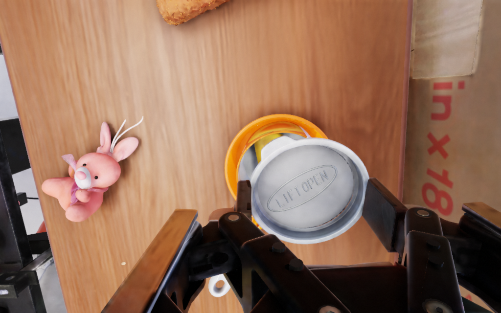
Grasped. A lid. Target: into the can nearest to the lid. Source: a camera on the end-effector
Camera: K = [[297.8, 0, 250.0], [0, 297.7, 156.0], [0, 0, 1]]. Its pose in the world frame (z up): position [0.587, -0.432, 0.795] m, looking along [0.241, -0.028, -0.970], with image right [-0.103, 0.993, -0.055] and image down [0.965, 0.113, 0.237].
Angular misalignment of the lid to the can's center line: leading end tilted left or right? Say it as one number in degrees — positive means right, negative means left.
-1

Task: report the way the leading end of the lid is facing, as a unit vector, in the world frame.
[-0.17, -0.09, -0.98]

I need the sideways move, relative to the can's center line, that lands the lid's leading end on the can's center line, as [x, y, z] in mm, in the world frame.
[5.6, -10.6, 0.0]

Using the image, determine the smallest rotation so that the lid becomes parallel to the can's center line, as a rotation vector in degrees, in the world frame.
[5, -10, 0]

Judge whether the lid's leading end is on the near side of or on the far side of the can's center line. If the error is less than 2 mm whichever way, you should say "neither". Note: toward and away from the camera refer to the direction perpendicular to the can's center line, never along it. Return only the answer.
neither

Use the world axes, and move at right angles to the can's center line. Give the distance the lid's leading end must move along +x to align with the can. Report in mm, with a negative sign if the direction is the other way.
6

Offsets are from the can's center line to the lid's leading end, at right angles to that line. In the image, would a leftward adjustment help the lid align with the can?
Yes

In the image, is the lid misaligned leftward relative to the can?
No

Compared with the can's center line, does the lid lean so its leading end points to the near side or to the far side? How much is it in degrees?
11 deg to the near side

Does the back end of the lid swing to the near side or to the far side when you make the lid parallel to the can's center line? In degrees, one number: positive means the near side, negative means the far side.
11

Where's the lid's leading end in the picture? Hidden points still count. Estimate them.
[305, 187]

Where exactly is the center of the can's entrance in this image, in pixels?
[282, 176]

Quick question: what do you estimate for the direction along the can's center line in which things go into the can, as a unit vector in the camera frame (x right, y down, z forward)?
[0.05, -0.24, 0.97]

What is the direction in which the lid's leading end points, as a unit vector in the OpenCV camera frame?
[-0.01, -0.40, 0.92]

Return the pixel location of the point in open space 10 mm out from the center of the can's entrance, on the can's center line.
[283, 181]

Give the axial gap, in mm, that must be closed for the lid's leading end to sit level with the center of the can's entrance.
35 mm

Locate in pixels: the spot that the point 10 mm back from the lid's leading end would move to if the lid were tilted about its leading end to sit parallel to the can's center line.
[307, 194]

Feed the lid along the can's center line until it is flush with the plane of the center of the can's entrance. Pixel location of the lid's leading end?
[299, 170]

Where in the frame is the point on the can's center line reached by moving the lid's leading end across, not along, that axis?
[285, 194]
